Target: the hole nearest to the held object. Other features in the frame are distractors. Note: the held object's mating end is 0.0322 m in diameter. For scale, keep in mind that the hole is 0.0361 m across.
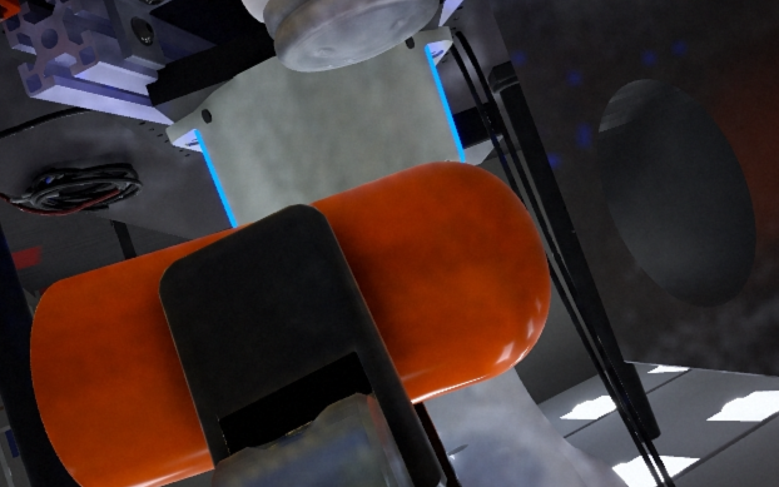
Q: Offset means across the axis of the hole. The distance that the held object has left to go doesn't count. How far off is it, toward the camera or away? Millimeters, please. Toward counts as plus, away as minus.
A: +3.0 mm
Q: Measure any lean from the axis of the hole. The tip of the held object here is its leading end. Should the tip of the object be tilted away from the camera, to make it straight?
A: Yes
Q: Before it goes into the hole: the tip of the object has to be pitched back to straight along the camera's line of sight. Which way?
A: Away from the lens
